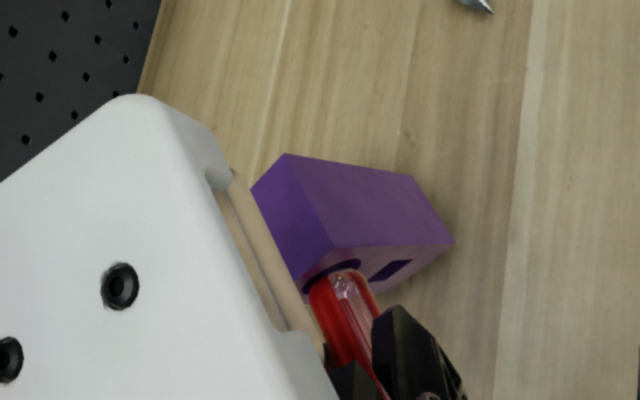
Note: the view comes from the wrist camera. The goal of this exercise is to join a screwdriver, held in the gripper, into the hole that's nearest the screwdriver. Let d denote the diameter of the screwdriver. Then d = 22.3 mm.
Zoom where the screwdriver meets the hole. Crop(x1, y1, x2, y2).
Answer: crop(270, 230, 430, 390)
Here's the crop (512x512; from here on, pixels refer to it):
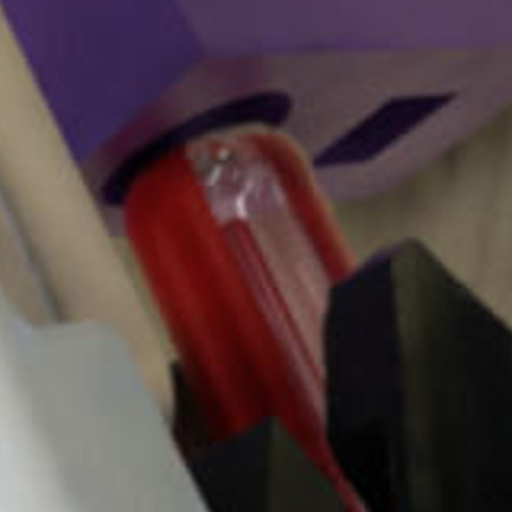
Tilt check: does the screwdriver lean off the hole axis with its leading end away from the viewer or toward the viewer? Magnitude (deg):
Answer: 1° away
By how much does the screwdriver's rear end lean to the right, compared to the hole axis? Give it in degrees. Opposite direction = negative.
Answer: -3
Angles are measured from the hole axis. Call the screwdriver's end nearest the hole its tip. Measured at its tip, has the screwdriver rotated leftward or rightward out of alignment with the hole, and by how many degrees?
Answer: Rightward, 3°
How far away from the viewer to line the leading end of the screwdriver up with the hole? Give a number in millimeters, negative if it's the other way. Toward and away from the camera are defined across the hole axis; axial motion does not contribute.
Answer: 0
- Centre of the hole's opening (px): (197, 150)
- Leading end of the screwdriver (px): (197, 154)
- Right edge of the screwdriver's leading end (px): (271, 119)
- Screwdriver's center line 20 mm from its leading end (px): (271, 316)
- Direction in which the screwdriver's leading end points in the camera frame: [-0.39, -0.81, 0.43]
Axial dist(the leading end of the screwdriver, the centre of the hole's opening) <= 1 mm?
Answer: Yes
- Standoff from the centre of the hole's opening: 0 mm
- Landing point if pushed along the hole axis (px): (195, 151)
